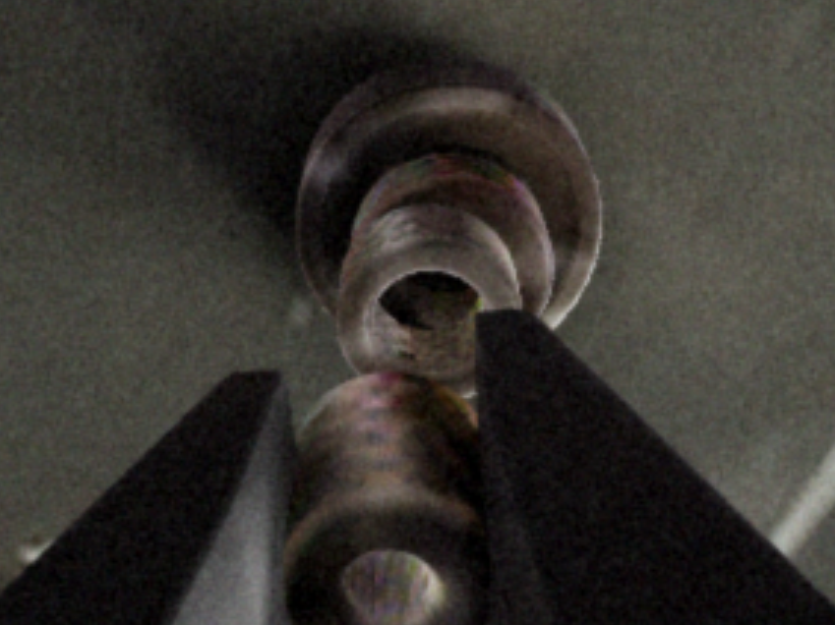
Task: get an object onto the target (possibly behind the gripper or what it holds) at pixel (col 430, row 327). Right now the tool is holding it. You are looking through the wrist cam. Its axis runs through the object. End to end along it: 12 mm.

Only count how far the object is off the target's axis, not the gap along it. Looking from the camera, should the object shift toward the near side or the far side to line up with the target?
Far side

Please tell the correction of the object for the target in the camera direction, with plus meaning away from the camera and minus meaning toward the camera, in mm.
+7.7 mm

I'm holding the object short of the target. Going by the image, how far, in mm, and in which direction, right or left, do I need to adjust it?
2.8 mm, right

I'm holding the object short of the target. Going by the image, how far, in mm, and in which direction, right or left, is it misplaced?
2.8 mm, left
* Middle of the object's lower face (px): (392, 449)
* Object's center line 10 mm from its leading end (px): (390, 563)
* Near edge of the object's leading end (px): (389, 364)
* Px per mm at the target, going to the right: 11.8
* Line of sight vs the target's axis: 28°
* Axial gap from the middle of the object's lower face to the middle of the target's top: 30.0 mm
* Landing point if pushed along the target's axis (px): (394, 244)
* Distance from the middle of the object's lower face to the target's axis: 8.2 mm
